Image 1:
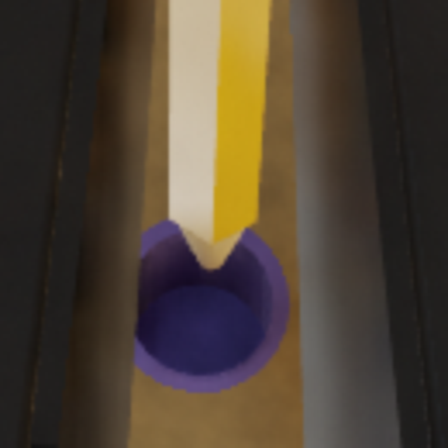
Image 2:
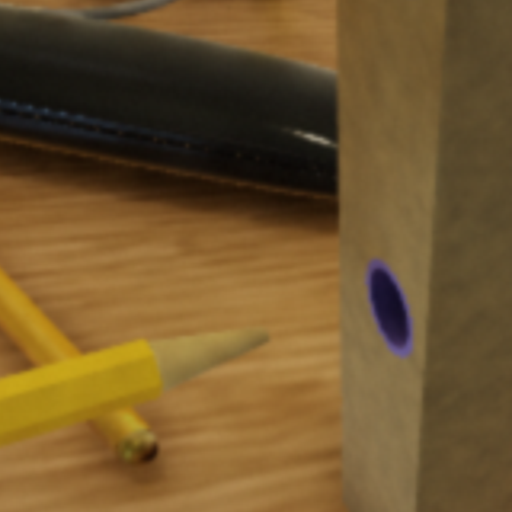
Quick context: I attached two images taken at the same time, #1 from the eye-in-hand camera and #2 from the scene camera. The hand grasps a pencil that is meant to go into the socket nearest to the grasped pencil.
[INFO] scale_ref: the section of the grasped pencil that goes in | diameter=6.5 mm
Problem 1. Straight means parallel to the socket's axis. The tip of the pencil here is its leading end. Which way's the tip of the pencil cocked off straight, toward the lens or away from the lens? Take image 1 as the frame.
Away
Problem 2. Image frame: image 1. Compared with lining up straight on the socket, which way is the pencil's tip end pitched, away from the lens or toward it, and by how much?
Away from the lens, 2°
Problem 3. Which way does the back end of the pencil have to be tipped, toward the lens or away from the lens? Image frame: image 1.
Away from the lens
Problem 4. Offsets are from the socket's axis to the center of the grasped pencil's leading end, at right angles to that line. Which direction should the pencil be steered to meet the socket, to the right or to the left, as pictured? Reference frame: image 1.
It should be steered to the left.
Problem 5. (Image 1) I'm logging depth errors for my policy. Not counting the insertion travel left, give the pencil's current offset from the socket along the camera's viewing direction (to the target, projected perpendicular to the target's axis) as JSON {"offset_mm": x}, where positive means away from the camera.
{"offset_mm": -2.4}
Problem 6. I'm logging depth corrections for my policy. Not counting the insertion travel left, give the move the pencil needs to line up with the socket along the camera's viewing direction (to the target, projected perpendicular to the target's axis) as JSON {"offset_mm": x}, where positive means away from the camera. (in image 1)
{"offset_mm": 2.4}
